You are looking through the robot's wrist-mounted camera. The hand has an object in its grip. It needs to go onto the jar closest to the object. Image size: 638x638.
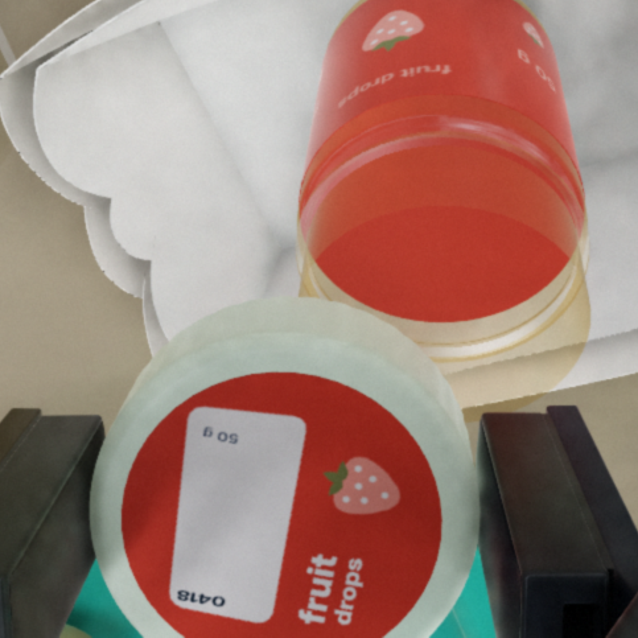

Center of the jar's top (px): (442, 324)
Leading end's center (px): (292, 466)
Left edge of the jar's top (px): (294, 315)
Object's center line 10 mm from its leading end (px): (287, 497)
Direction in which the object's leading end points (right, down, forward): [0.00, -0.17, 0.98]
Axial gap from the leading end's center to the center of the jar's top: 18.0 mm
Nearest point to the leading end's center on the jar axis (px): (444, 408)
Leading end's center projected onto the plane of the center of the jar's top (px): (303, 381)
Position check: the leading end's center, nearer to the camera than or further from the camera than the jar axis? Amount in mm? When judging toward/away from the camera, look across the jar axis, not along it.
14.8 mm further
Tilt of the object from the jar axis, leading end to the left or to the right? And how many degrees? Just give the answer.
1.3° left
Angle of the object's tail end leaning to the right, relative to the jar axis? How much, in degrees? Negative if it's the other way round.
1.3
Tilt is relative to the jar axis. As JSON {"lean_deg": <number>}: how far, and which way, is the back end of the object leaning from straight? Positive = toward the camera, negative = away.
{"lean_deg": 24.2}
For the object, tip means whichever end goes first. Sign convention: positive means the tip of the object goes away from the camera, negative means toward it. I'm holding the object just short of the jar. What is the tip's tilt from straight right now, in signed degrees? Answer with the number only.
24.2
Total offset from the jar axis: 26.8 mm
